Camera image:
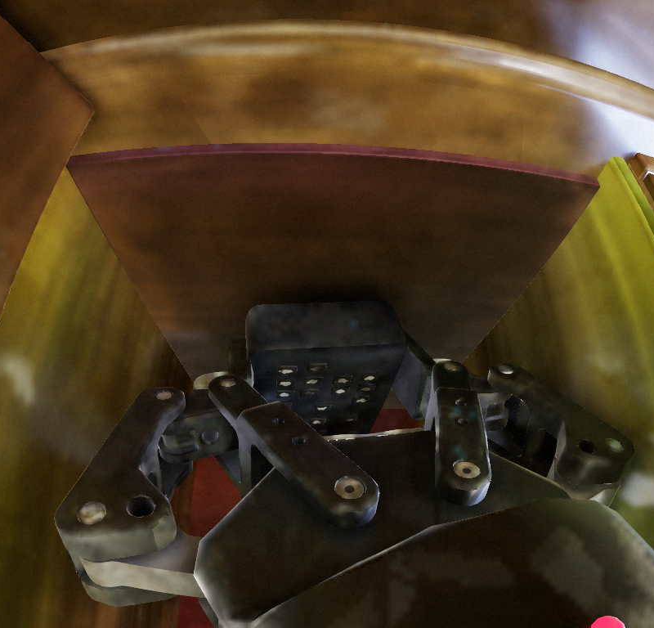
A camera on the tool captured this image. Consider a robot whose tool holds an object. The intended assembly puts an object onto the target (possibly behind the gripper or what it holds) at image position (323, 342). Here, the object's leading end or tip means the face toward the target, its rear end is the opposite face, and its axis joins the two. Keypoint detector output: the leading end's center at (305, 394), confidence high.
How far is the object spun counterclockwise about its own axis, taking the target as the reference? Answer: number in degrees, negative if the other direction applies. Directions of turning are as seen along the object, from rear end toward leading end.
-5
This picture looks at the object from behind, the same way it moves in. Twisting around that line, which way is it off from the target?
Clockwise.
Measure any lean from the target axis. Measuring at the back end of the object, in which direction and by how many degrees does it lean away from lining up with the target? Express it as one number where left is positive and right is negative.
-9°
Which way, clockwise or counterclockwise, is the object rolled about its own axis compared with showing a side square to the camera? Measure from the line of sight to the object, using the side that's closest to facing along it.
clockwise
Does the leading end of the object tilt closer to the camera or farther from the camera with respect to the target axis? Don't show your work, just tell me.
farther
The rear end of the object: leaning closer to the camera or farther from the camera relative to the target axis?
closer
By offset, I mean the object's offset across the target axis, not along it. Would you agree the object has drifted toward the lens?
No
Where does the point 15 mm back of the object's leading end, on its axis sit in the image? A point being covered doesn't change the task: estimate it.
(308, 421)
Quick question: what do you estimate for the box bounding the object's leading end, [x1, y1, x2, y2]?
[247, 297, 392, 452]
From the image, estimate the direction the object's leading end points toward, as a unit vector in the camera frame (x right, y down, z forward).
[-0.04, -0.73, 0.68]
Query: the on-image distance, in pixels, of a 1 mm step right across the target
2.0
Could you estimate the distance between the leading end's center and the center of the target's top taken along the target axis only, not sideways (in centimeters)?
2.3 cm
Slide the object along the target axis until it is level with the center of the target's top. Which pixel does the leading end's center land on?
(306, 352)
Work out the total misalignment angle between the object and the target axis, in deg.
17°
